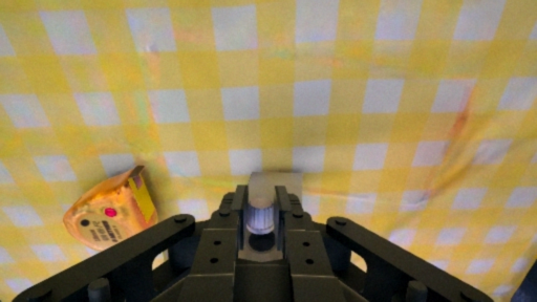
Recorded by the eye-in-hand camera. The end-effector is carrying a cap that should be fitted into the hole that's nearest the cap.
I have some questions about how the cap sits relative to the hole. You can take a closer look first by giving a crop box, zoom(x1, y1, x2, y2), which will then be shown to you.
zoom(200, 160, 310, 270)
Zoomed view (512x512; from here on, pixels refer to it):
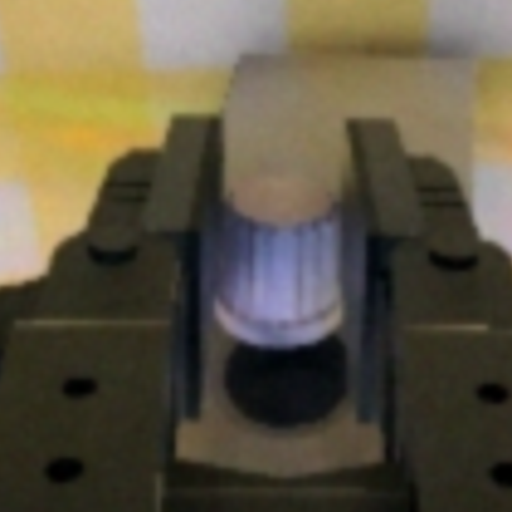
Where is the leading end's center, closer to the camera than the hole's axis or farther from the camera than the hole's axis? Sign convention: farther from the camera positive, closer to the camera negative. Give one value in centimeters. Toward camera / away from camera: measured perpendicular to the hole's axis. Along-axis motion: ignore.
0.27
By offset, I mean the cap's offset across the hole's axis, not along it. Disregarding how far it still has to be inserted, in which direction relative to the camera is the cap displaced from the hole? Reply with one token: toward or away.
away
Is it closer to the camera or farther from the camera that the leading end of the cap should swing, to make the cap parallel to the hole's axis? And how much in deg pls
Farther, 13 deg
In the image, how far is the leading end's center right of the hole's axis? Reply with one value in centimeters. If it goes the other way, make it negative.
-0.04
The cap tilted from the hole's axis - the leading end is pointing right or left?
Left
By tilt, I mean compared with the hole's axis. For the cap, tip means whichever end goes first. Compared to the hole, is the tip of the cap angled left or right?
Left.
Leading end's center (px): (279, 308)
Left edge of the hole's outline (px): (223, 379)
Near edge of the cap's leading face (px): (284, 346)
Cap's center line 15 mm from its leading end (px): (281, 208)
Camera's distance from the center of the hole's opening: 17.2 cm
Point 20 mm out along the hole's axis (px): (278, 263)
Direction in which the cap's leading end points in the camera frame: [-0.03, 0.96, 0.28]
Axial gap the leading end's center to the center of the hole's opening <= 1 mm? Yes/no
No
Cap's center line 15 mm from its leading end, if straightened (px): (272, 224)
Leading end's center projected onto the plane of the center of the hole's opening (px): (284, 356)
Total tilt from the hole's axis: 14 deg
